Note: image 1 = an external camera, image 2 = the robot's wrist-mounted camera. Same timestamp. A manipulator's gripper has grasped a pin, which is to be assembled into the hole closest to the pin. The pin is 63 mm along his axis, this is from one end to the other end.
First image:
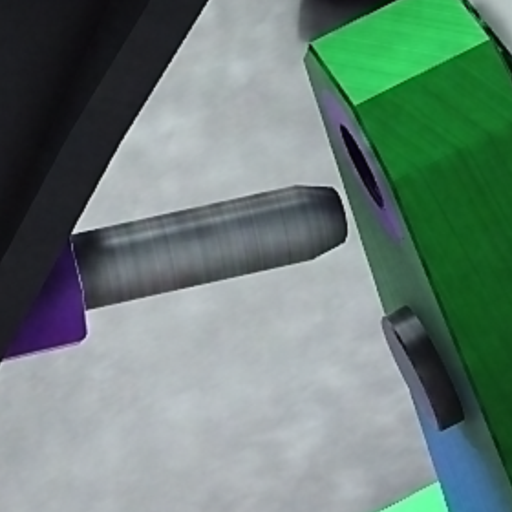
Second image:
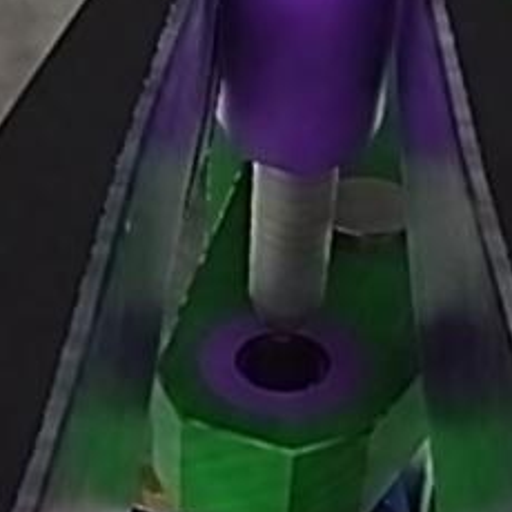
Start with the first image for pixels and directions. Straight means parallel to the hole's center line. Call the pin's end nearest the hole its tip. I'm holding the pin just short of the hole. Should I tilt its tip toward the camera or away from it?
Toward the camera.
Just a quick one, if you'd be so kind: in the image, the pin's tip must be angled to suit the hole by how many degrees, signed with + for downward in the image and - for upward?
-15°
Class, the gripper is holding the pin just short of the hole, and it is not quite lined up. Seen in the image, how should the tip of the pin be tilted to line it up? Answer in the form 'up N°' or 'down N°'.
up 15°
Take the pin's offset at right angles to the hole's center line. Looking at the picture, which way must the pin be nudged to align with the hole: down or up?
Up
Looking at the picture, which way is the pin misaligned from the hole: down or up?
Down
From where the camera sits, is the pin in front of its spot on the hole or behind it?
behind
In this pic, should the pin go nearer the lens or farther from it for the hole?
Nearer
